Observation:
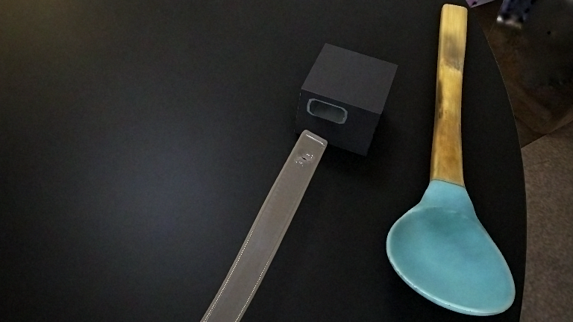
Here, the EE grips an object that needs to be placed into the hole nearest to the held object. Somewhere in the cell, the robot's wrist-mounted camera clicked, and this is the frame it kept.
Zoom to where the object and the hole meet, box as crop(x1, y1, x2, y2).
crop(240, 90, 390, 240)
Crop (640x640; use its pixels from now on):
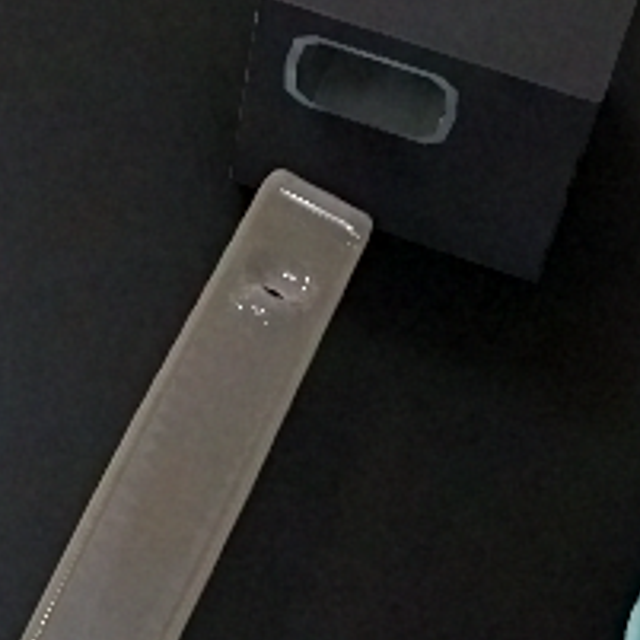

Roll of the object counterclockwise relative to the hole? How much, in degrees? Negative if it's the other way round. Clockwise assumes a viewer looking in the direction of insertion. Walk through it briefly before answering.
Across its leading end, its midline runs from x=269, y=172 to x=372, y=228
Matched to the hole, that would run from x=266, y=181 to x=375, y=220
So it's rolled about 12° clockwise
Answer: -12

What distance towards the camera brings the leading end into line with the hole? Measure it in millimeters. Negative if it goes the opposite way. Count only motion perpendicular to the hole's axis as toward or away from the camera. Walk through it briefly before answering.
Leading end at x=320, y=200, hole at x=369, y=90
Gap along the axis ≈ 17.2 mm
Pushed straight in, it lands at x=358, y=118
Its miss has a component of 30.1 px farther from the camera
Scale that way ≈ 5.24 px/mm
Offset = 30.1 / 5.24 = 5.7 mm
Answer: 5.7

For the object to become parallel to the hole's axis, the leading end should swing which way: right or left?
left

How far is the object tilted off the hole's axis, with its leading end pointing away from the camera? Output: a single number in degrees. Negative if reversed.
6
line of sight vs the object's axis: 41°
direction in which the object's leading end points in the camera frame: [0.35, -0.62, 0.70]
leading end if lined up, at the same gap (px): x=331, y=172
